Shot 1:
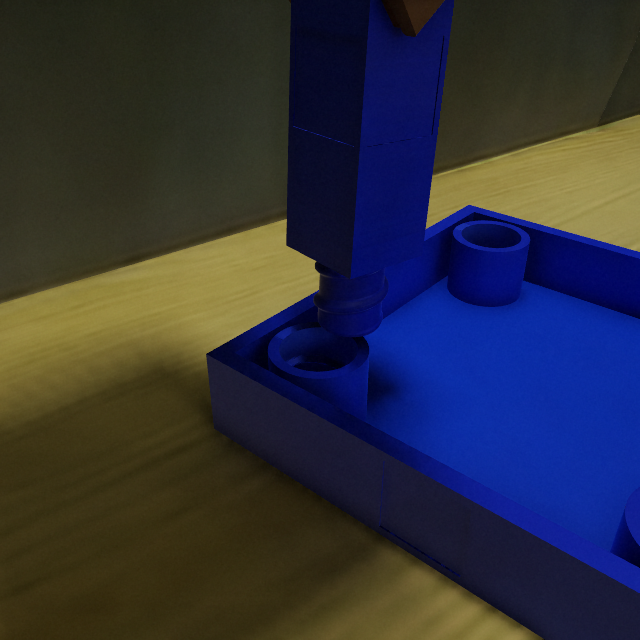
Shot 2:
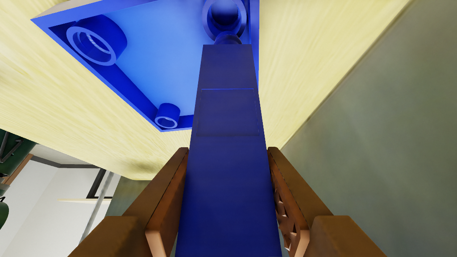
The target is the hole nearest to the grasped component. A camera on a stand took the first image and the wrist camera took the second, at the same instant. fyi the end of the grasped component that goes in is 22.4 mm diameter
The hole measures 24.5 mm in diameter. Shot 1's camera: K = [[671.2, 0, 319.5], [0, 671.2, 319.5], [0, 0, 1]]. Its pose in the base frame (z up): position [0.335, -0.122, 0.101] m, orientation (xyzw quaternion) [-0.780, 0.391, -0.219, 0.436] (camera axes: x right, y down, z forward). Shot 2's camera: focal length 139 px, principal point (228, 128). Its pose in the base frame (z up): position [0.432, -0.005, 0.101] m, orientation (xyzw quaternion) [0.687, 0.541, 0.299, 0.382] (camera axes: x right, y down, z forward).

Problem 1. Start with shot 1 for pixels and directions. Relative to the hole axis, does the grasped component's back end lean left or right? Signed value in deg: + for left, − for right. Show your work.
Leading end at (349, 322)
50 mm back along its center line: (360, 169)
If it were straight, that would be at (353, 172)
The difference has a component of 7.3 px right
At about 3.51 px/mm, that's 7.3 / 3.51 = 2.1 mm
Its back end leans asin(2.1 / 50) = 2° that way, so its leading end points left
Answer: -2

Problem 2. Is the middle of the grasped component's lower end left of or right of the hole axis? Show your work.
Leading end at (349, 322), hole at (318, 348)
Gap along the axis ≈ 2.9 mm
Pushed straight in, it lands at (349, 329)
Its miss has a component of 30.1 px right
Scale that way ≈ 3.15 px/mm
Offset = 30.1 / 3.15 = 9.6 mm
Answer: right

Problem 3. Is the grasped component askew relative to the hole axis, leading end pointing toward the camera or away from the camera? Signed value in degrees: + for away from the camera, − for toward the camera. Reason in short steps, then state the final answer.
Leading end at (349, 322)
50 mm back along its center line: (360, 169)
If it were straight, that would be at (353, 172)
The difference has a component of 2.9 px away from the camera
At about 1.18 px/mm, that's 2.9 / 1.18 = 2.5 mm
Its back end leans asin(2.5 / 50) = 3° that way, so its leading end points toward the camera
Answer: -3

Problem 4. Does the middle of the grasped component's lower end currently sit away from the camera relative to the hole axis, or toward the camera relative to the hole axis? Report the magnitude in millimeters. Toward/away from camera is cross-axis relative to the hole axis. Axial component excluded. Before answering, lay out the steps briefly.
Shot 1: leading end at (349, 322), hole at (318, 348)
Shot 2: leading end at (227, 44), hole at (224, 21)
Let g be the gap along the axis, d the offset away from shot 1's camera, and s the offset to the right in shot 1
s ≈ 9.6 mm
In shot 1 it looks 8.4 mm out along the axis: 0.83 g + 0.56 d - 0.02 s = 8.4
In shot 2 it looks 3.1 mm across the axis (right is positive): 0.8 d - 0.6 s = 3.1
Solving: g = 2.9 mm, d = 11.1 mm
Answer: away, 11.1 mm
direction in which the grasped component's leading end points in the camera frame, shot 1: [-0.04, 0.88, 0.48]
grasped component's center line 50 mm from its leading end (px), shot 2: (227, 92)
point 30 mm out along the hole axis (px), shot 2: (223, 43)
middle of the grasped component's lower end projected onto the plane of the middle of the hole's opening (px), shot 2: (227, 42)

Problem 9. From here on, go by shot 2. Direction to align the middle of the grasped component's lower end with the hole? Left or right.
left
